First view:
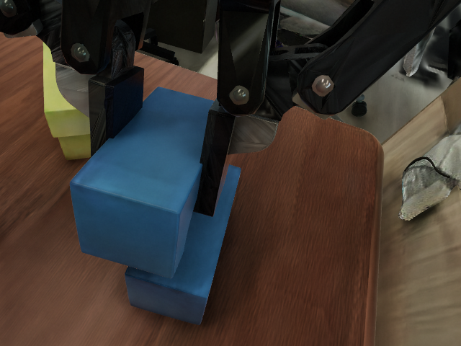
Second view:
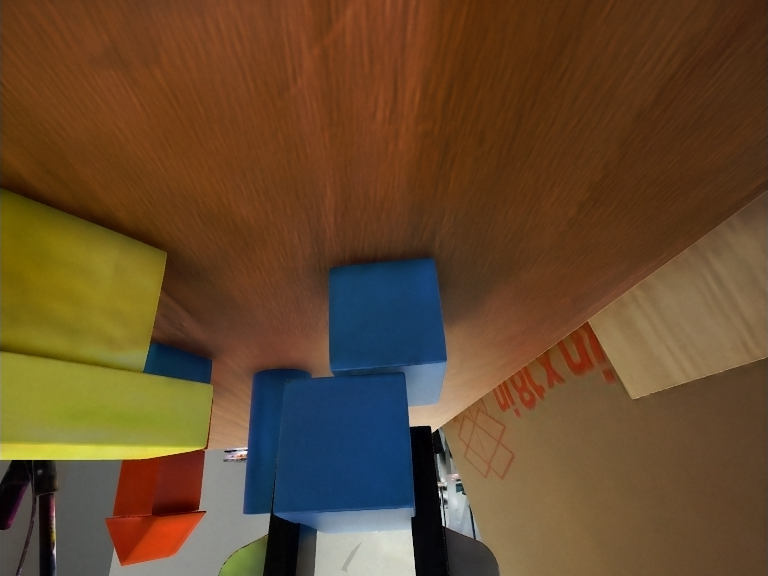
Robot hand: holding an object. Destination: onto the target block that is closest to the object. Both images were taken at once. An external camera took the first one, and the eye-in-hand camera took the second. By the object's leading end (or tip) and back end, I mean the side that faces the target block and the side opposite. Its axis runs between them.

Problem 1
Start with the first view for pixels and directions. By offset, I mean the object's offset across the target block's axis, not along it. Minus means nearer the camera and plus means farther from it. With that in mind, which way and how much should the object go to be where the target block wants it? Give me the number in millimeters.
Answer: -2 mm
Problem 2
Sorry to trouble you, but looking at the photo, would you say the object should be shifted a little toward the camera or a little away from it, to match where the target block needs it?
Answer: toward
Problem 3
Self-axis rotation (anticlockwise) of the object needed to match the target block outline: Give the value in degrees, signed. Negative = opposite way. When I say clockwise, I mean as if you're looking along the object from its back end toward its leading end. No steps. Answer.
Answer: +1
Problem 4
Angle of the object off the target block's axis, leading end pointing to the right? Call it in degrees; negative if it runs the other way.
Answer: -2
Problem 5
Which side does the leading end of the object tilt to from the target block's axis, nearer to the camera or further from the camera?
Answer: nearer
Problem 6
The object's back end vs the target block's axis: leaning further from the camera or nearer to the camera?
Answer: further
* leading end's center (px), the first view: (162, 200)
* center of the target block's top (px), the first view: (191, 212)
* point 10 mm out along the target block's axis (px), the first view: (193, 197)
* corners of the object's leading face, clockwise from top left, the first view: (155, 146), (218, 163), (172, 280), (79, 253)
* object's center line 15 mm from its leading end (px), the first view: (164, 168)
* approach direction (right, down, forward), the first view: [-0.15, 0.65, 0.74]
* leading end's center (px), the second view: (359, 412)
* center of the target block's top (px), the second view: (395, 391)
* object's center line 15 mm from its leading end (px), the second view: (359, 466)
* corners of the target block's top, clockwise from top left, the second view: (327, 371), (449, 361), (439, 404), (360, 410)
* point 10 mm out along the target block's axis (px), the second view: (397, 426)
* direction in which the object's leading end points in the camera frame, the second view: [-0.04, -0.83, 0.56]
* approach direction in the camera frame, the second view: [-0.06, -0.90, 0.43]
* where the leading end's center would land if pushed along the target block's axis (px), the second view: (358, 395)
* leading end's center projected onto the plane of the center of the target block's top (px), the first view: (162, 208)
